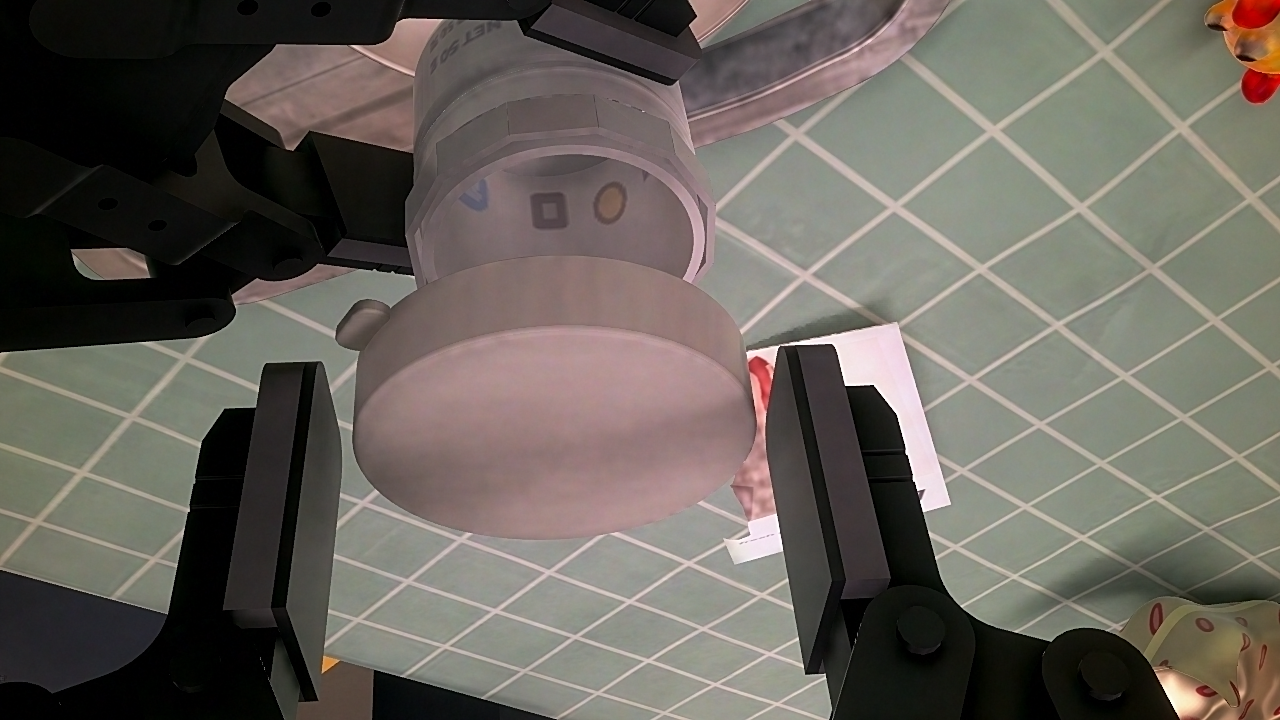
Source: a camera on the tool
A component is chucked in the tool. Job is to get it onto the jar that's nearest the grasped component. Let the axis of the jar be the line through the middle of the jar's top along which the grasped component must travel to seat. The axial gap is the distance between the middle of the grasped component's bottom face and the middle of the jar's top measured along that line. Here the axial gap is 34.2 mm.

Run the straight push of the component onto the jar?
Not yet. Tilt the component's tail end 5.6 degrees toward the viewer, pivoting on its leading end. Move the component 5.0 mm to the right and 11.8 mm away from the viewer. Then push it straight on.
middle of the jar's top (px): (564, 256)
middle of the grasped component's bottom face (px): (541, 373)
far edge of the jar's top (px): (571, 349)
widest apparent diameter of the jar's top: 285 px
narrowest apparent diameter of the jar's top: 201 px
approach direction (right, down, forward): [-0.11, -0.76, 0.65]
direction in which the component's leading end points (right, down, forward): [-0.08, -0.82, 0.57]
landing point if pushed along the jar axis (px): (528, 204)
